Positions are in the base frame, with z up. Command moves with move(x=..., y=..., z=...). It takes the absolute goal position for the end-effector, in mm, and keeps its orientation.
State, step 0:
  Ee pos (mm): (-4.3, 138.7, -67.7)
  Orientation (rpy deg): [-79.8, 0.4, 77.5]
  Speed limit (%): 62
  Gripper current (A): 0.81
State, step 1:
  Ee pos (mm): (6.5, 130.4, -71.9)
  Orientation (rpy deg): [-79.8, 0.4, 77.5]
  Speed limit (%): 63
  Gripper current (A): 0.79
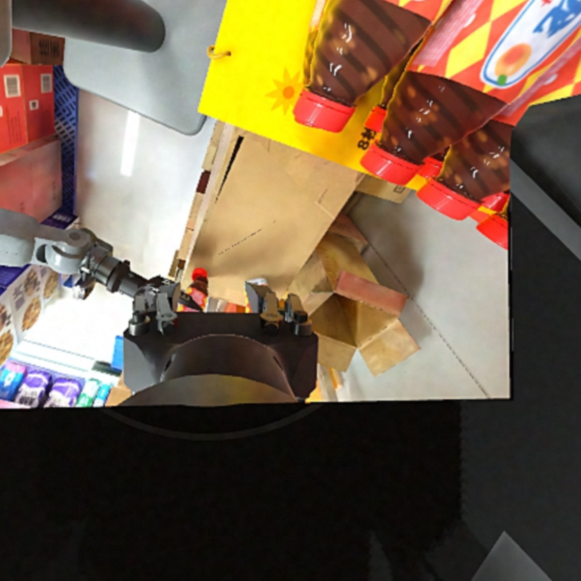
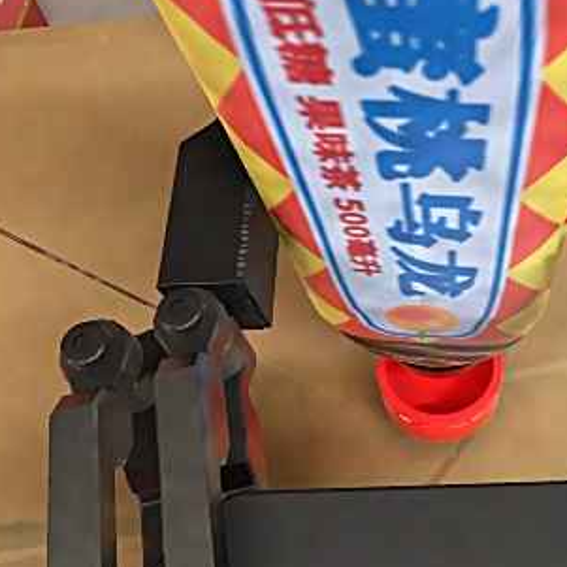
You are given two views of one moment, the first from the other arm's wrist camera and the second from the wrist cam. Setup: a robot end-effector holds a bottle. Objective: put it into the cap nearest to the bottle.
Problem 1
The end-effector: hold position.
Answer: move(x=6.5, y=130.4, z=-71.9)

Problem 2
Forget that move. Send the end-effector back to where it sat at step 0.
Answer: move(x=-4.3, y=138.7, z=-67.7)
